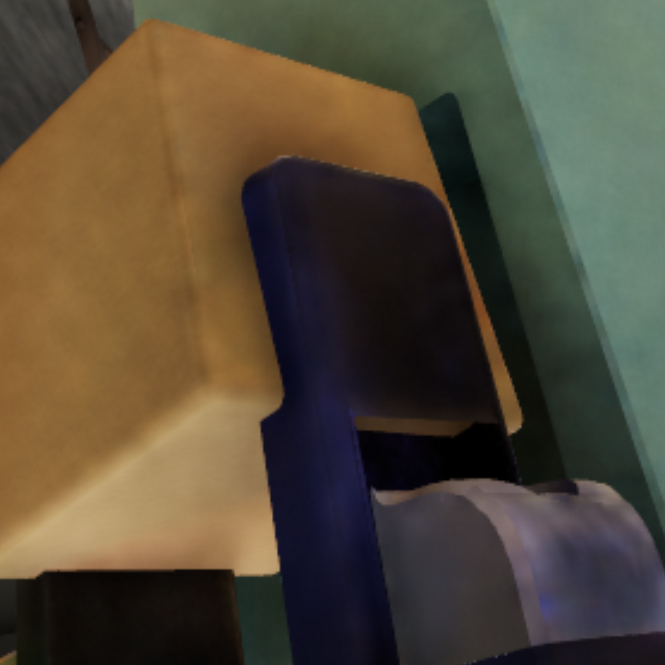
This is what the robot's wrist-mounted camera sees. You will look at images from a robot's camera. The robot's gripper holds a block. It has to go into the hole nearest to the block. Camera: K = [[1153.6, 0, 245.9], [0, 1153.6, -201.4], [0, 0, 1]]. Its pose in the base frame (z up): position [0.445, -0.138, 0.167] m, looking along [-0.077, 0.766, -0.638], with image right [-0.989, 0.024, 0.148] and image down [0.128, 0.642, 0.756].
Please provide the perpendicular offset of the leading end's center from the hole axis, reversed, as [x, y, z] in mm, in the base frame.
[0.0, 0.0, 0.7]
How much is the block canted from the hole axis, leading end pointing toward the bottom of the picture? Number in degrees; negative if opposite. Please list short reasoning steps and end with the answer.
Leading end at [347, 327]
30 mm back along its center line: [116, 293]
If it were straight, that would be at [113, 308]
The difference has a component of 15.7 px toward the top of the picture
At about 11.61 px/mm, that's 15.7 / 11.61 = 1.4 mm
Its rear end leans asin(1.4 / 30) = 3° that way, so its leading end points toward the bottom of the picture
Answer: +3
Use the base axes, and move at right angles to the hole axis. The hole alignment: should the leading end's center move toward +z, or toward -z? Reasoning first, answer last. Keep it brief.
Move toward the bottom of the picture ≈ 0.7 mm, along [0.22, 0.27, 0.94]
Move away from the viewer ≈ -0.2 mm, along [0.59, 0.73, -0.34]
z: 0.7 × 0.94 + -0.2 × -0.34 = 0.7 mm
Answer: +z
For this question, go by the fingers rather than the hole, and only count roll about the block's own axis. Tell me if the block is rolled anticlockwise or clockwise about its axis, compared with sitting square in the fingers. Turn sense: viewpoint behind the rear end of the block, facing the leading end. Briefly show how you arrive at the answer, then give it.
Across its leading end, its midline runs from [308, 180] to [394, 508]
Square in the fingers, that would run from [318, 172] to [380, 514]
So it's rolled about 6° anticlockwise
Answer: Anticlockwise
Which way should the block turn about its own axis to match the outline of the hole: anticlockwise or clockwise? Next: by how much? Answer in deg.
7° clockwise
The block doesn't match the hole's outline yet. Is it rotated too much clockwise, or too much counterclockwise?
It's rotated too much counterclockwise.
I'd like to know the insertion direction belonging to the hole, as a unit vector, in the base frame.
[-0.77, 0.63, 0.00]
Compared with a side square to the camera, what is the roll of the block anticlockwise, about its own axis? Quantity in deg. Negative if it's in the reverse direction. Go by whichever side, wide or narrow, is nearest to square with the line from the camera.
+30
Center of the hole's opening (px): [368, 335]
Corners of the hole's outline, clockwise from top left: [229, 231], [453, 87], [571, 487], [281, 588]
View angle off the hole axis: 46°
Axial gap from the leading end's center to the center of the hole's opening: 3.0 mm
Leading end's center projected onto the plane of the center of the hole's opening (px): [367, 328]
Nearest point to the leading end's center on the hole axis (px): [348, 334]
